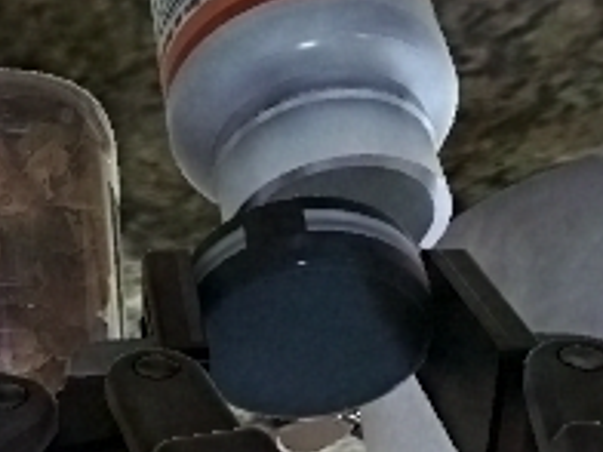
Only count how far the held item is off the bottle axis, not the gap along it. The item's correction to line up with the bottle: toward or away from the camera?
Toward
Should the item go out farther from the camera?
No
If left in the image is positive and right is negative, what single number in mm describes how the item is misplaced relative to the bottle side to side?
+8 mm
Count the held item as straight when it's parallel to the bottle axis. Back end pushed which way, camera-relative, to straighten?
Away from the camera.
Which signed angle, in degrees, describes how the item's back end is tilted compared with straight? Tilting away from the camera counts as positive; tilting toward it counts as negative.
-10°
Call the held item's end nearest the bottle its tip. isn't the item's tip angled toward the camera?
no
